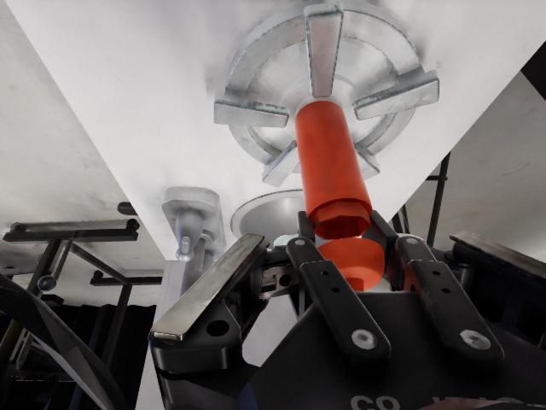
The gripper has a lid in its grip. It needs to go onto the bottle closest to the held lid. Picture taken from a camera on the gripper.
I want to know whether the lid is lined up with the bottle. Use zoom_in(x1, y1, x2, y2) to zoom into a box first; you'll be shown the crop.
zoom_in(280, 190, 410, 320)
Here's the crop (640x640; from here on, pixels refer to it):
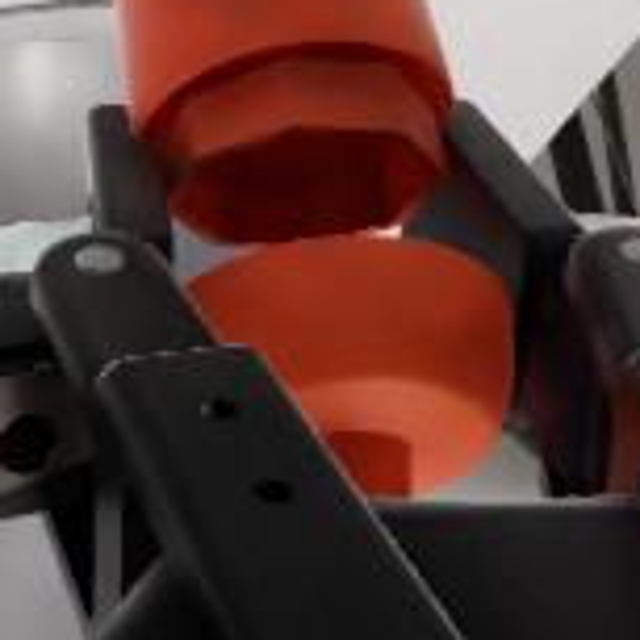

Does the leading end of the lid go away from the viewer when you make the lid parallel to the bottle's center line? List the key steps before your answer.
If it were straight, the lid would be seen about 69° from end-on
It's seen about 61° from end-on
Its tail end leans 69 - 61 = 8° toward the viewer, so its leading end points away from the viewer
Answer: No

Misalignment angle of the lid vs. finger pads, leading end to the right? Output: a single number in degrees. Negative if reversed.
+1
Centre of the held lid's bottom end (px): [324, 330]
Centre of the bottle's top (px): [303, 193]
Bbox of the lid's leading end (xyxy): [146, 232, 509, 411]
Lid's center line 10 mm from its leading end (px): [339, 423]
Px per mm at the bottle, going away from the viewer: 4.3
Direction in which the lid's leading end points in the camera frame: [0.02, -0.77, 0.64]
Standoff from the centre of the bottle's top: 15.6 mm
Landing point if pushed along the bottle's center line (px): [303, 192]
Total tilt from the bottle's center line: 8 degrees
